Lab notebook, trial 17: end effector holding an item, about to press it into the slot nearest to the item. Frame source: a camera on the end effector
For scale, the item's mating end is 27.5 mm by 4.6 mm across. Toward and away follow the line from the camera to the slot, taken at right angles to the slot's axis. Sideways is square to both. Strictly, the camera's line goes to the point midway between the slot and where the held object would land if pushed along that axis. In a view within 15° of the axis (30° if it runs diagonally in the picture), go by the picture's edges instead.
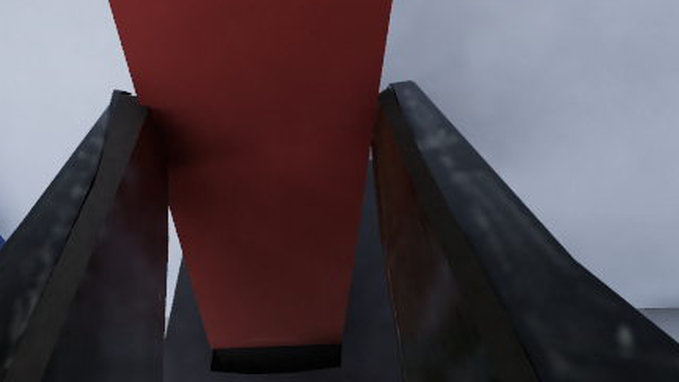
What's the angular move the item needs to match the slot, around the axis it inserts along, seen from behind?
6 degrees clockwise

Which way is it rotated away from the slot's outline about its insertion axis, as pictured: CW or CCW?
CCW

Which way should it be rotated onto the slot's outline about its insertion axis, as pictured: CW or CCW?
CW

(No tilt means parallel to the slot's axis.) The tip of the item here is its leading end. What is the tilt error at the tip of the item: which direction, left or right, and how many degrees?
Left, 7°

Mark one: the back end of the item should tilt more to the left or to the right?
left

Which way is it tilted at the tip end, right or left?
left

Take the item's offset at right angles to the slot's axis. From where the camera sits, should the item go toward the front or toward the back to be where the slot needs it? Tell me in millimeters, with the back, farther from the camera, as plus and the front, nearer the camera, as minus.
+0.9 mm

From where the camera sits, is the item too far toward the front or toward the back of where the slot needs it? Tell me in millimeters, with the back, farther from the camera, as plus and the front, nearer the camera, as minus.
-0.9 mm

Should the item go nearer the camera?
No

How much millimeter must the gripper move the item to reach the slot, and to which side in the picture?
2.2 mm to the left

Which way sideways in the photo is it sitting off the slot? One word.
right

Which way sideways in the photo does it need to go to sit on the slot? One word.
left

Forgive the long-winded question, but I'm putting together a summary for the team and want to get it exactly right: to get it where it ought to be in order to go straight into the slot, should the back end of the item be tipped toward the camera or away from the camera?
Away

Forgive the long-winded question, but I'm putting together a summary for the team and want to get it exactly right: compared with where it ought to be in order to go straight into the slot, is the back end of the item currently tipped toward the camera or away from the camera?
Toward
